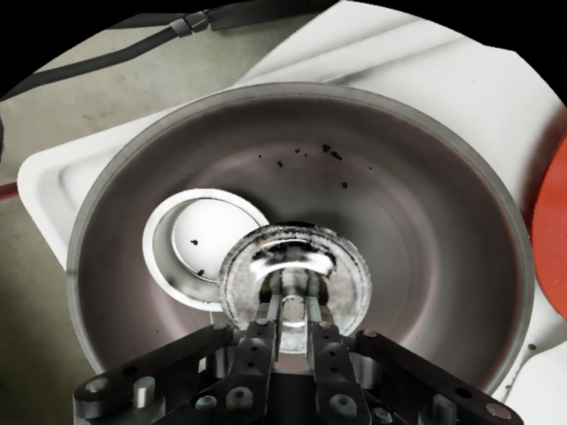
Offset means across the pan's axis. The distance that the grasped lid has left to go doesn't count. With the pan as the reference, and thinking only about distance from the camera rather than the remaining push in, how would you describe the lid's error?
Closer to the camera than the target
